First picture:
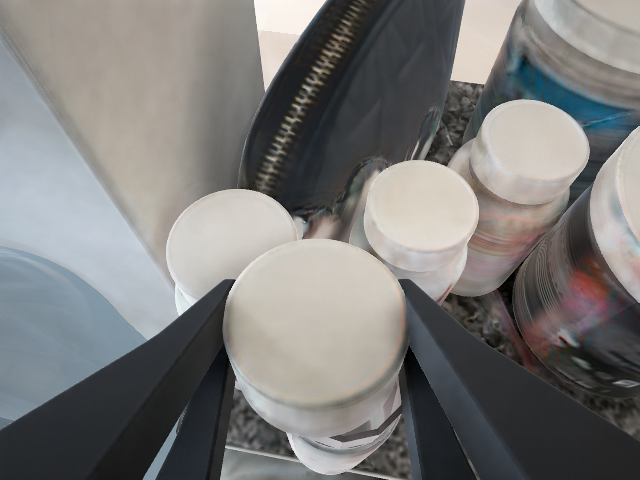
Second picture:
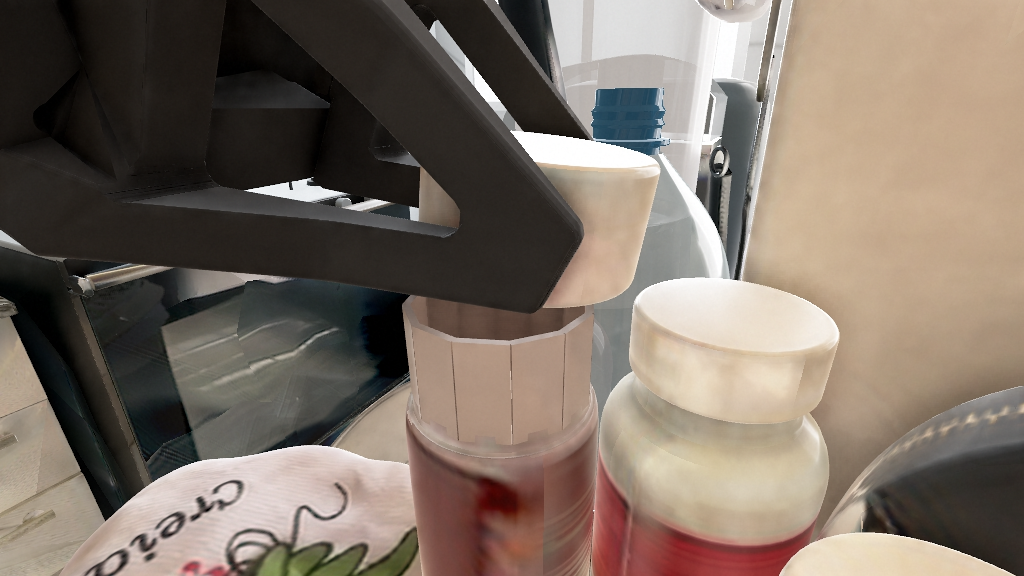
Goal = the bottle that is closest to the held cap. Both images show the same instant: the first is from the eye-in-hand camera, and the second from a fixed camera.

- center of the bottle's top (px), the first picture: (345, 369)
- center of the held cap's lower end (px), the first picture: (317, 354)
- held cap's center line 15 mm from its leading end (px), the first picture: (316, 327)
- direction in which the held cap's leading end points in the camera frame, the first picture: [0.00, 0.59, 0.81]
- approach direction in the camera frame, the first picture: [-0.01, 0.47, 0.88]
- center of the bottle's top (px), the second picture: (499, 298)
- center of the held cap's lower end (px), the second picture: (524, 263)
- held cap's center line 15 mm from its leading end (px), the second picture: (535, 183)
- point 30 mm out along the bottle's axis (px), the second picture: (494, 121)
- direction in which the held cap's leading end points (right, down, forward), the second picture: [-0.11, 0.91, 0.41]
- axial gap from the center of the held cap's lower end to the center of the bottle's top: 4.6 mm
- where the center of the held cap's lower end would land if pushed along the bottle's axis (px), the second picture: (525, 285)
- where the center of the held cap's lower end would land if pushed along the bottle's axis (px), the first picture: (316, 359)

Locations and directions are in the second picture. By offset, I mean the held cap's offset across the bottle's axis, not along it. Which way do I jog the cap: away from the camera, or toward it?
toward

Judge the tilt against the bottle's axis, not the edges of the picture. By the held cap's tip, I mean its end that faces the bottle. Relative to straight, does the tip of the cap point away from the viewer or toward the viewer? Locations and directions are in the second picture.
away

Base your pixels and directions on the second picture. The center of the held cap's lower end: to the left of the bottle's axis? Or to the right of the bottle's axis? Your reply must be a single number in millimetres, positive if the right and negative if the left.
4.8

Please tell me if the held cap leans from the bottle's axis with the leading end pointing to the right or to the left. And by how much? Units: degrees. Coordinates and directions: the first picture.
1 deg right
